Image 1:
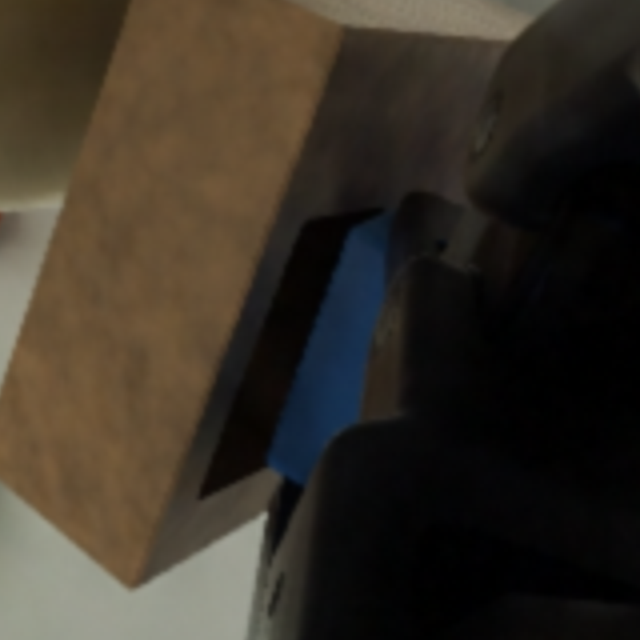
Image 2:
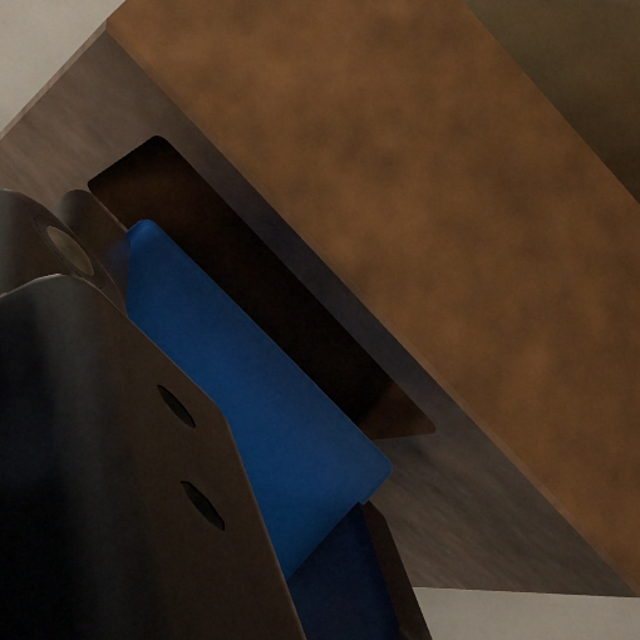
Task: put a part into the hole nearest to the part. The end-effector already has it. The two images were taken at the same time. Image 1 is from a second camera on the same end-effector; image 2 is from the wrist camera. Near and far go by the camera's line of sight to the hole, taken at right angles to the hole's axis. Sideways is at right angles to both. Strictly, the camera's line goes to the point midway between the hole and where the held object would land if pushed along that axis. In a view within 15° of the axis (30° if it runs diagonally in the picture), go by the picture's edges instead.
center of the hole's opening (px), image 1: (295, 348)
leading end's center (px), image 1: (335, 327)
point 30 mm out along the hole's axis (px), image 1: (508, 486)
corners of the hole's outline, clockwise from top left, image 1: (301, 220), (389, 203), (290, 454), (193, 506)
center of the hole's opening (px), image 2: (256, 303)
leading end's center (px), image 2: (250, 350)
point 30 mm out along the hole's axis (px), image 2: (43, 542)
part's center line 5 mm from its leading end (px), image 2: (215, 386)
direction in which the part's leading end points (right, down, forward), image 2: [0.66, -0.70, 0.28]
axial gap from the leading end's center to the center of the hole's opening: 2 mm
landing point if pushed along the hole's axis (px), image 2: (265, 333)
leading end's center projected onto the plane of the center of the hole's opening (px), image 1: (320, 318)

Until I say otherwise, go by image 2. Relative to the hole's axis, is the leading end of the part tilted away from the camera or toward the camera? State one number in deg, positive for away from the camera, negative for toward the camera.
-3.9

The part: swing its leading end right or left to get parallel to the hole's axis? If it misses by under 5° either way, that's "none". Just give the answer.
none

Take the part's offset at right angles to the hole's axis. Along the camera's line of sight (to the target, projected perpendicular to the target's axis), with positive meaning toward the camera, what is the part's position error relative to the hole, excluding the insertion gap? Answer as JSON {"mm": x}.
{"mm": -4}

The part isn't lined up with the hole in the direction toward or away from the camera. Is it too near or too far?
Too far

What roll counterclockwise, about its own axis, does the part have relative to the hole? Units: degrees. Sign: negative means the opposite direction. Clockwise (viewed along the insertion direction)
4.6

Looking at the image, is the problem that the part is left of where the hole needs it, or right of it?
It's right of it.

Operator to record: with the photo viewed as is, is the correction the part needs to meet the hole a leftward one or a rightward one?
Leftward

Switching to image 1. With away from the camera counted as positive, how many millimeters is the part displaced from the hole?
2 mm

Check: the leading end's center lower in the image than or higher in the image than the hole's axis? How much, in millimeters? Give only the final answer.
higher, 5 mm
